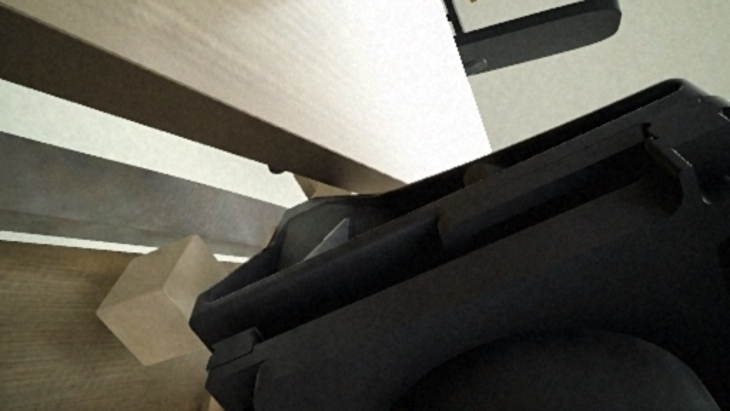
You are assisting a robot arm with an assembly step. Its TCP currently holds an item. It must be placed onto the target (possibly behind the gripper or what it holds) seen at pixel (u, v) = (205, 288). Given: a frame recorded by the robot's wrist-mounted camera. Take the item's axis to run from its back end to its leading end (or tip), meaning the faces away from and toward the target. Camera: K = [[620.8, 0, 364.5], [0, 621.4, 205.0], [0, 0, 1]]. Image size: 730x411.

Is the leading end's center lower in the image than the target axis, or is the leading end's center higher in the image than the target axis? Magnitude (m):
Higher, 0.006 m
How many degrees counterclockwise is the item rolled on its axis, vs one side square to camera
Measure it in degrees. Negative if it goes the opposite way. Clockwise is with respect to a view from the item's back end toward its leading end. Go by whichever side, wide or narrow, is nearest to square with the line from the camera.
29
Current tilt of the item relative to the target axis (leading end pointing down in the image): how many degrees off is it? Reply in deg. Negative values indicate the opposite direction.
-1
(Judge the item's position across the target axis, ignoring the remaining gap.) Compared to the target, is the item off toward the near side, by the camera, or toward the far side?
Toward the far side, 17 mm.
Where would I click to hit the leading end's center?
[302, 233]
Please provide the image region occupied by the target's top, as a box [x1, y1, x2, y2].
[162, 230, 240, 349]
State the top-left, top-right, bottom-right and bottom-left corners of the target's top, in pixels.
[196, 230], [240, 288], [214, 349], [162, 288]
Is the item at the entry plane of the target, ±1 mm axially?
No
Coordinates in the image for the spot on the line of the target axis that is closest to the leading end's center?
[287, 258]
